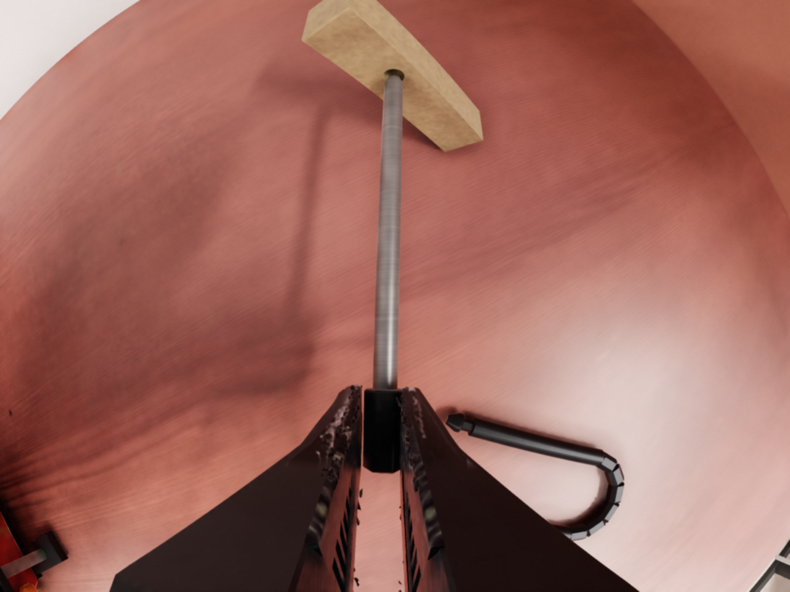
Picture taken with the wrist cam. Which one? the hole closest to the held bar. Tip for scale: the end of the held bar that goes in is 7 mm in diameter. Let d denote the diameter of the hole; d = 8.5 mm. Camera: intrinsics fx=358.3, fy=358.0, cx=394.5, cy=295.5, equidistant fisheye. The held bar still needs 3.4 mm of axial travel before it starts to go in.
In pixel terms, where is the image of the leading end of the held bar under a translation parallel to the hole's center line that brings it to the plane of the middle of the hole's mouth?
(393, 73)
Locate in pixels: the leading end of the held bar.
(393, 79)
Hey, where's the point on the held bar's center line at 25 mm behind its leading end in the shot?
(392, 129)
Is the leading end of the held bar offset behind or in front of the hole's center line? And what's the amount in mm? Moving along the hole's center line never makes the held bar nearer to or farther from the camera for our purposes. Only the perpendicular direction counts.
1.6 mm in front
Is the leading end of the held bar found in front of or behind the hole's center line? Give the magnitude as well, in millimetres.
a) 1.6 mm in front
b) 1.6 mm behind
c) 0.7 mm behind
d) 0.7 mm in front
a
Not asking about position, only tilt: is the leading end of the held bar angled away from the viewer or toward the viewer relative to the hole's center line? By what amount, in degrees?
1° away
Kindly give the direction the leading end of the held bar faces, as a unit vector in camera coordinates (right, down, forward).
[0.02, -0.98, 0.18]
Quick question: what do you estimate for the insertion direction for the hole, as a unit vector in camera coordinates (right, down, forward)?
[0.00, -0.99, 0.16]
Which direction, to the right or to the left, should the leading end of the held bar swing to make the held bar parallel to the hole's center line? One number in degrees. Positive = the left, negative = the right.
1
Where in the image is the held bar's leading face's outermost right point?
(401, 79)
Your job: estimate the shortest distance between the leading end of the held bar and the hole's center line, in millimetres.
1.7
